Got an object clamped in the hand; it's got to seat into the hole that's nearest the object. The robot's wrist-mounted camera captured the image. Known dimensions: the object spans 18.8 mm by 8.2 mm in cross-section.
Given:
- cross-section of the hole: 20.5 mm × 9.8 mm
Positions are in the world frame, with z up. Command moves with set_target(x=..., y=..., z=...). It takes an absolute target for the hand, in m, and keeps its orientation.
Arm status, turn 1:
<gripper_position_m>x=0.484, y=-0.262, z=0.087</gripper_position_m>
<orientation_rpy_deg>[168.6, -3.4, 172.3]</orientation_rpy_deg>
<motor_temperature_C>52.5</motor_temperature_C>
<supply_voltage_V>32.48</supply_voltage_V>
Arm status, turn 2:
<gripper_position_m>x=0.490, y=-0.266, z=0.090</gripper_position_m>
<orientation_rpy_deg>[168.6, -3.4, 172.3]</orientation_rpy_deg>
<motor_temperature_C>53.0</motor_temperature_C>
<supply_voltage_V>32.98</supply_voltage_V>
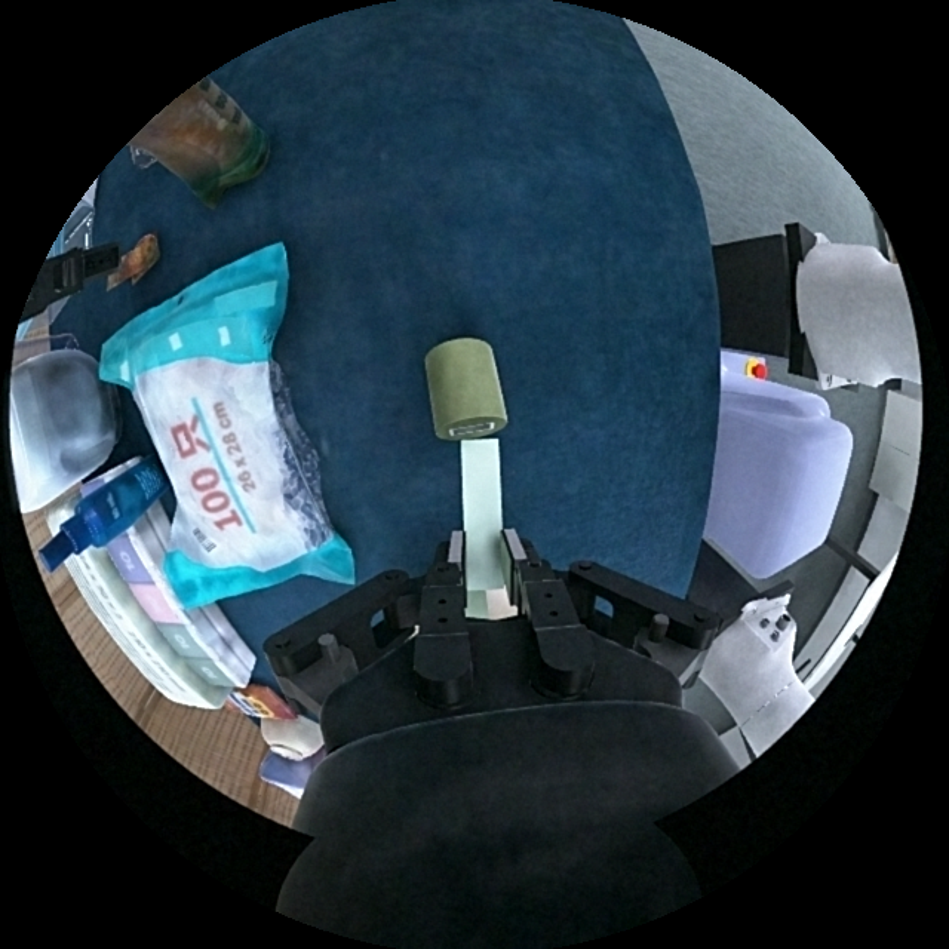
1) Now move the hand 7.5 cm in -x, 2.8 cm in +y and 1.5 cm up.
set_target(x=0.415, y=-0.238, z=0.105)
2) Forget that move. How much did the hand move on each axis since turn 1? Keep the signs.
x=0.006, y=-0.004, z=0.003
